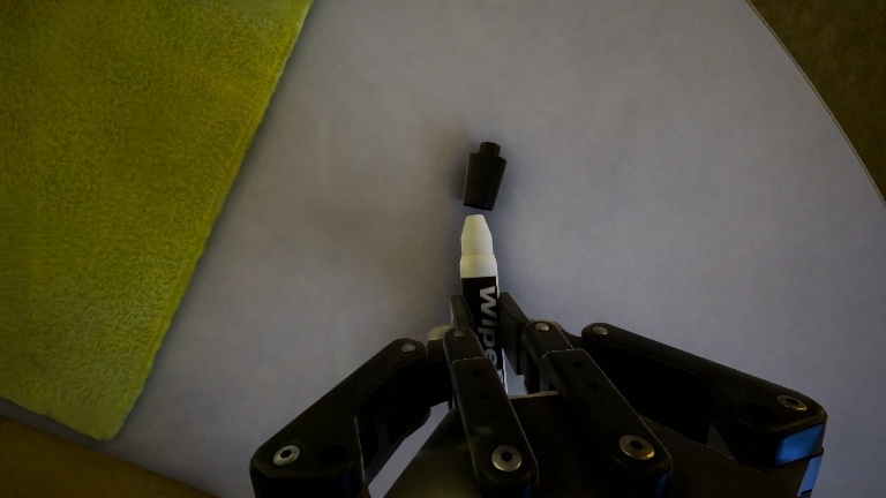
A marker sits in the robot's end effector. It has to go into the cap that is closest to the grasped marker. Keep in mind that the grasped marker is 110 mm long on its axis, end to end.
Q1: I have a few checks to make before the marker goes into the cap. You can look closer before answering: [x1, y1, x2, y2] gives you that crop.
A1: [400, 140, 570, 310]
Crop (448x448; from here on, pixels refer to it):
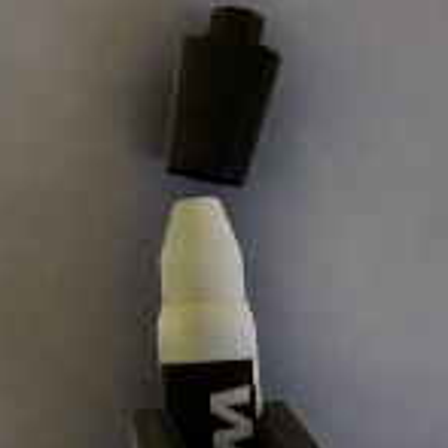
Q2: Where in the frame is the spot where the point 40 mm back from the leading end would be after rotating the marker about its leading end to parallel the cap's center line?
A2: [151, 419]
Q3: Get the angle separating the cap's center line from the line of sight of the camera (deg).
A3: 83 degrees
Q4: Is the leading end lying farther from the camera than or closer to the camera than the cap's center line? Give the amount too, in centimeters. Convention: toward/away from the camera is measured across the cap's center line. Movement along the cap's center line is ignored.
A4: Unclear from this view: probably between 1.3 cm closer and 0.6 cm farther. A closer look or another angle would help.
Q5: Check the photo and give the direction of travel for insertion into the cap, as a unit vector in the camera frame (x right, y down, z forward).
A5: [0.20, -0.98, -0.02]
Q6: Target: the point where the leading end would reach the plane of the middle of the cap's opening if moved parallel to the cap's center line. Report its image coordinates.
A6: [202, 172]
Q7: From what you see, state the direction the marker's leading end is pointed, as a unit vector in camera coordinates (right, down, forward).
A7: [-0.06, -1.00, 0.07]
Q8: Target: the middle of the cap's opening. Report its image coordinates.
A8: [205, 176]
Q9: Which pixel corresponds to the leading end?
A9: [196, 201]
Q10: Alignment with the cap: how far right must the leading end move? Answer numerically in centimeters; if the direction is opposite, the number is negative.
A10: +0.1
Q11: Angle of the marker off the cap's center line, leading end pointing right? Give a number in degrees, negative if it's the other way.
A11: -15
